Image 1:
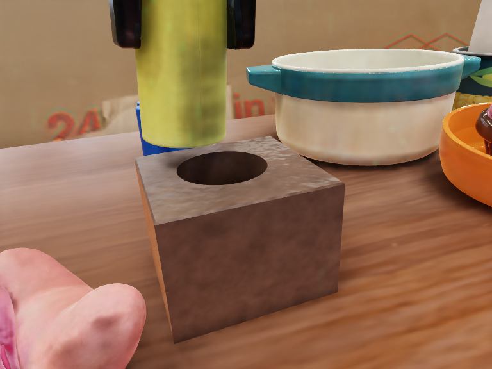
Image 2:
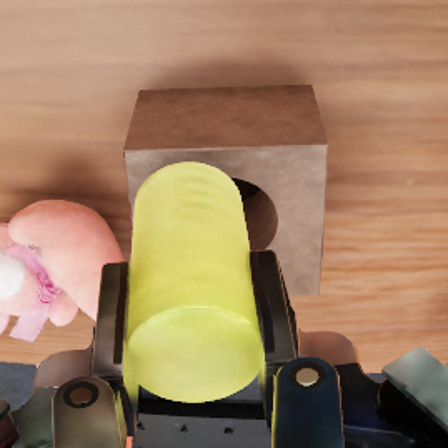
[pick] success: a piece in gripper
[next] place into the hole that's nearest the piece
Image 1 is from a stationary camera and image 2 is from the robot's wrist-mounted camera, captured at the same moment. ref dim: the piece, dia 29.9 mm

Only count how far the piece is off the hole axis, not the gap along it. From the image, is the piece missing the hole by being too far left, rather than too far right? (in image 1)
Yes
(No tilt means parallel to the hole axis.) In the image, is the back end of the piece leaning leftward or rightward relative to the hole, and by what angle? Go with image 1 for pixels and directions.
Rightward, 4°
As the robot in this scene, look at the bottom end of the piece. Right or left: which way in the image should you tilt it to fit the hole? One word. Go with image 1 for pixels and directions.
right
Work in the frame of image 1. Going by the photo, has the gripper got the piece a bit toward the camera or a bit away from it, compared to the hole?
A bit away from the camera, 10 mm.
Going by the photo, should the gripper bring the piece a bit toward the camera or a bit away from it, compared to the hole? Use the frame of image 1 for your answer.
A bit toward the camera, 10 mm.
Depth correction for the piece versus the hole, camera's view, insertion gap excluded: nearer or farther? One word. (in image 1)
nearer
